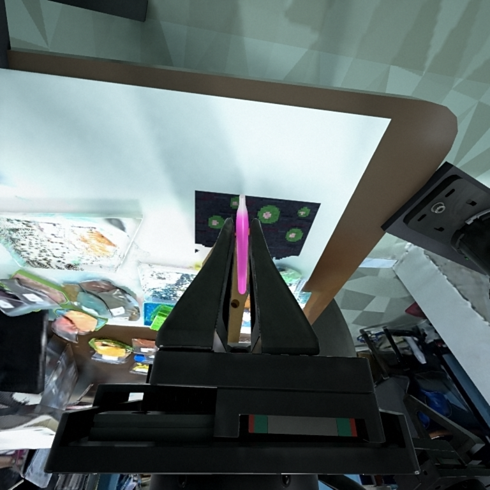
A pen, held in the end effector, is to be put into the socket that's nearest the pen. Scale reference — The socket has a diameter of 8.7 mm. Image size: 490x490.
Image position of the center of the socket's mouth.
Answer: [235, 303]
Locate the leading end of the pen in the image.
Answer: [242, 291]
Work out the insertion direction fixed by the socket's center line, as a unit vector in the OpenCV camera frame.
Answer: [-0.18, 0.43, 0.89]
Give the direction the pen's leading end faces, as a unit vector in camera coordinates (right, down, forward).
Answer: [-0.01, 0.55, 0.83]
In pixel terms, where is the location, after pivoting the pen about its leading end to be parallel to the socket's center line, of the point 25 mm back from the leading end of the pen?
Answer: [247, 283]
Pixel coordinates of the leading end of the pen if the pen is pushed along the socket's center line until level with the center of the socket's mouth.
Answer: [238, 296]
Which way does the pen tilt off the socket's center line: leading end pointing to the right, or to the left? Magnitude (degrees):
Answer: Right, 9.8°
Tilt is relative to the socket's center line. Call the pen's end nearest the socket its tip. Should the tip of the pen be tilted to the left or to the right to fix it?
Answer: The tip should be tilted to the left.
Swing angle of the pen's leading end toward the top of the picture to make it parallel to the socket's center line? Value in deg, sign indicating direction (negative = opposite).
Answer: 7.7
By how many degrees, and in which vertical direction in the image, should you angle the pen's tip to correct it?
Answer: 7.7° up
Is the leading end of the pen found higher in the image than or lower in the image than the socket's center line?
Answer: Higher
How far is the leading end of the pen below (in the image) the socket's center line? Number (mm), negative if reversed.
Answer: -7
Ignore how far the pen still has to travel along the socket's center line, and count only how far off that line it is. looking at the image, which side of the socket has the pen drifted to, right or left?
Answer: right
